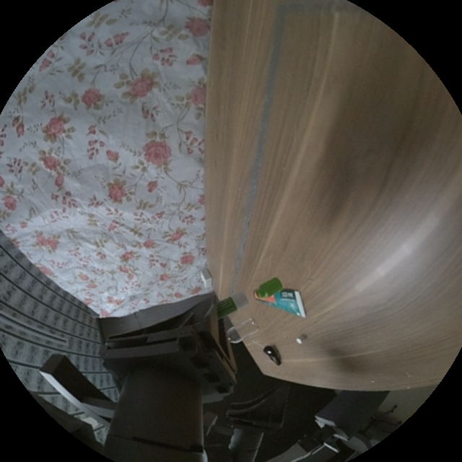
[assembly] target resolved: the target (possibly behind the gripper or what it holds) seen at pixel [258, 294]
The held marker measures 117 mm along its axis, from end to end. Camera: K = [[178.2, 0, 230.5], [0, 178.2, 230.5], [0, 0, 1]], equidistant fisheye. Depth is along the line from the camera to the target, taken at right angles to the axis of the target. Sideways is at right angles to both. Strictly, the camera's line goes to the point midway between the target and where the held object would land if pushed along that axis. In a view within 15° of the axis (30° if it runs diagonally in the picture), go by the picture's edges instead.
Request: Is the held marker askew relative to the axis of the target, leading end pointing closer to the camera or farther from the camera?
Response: Closer

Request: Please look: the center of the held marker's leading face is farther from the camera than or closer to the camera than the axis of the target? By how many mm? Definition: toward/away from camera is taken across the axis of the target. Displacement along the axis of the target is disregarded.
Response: Hard to tell from this view: somewhere between 1 mm closer and 12 mm farther. A closer look or another angle would help.

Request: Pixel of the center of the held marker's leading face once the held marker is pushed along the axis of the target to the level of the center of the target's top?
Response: (254, 292)

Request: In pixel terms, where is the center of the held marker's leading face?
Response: (245, 297)

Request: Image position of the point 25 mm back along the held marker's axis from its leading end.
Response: (224, 307)

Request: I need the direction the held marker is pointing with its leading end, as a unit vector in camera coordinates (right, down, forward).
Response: [0.89, -0.36, 0.27]
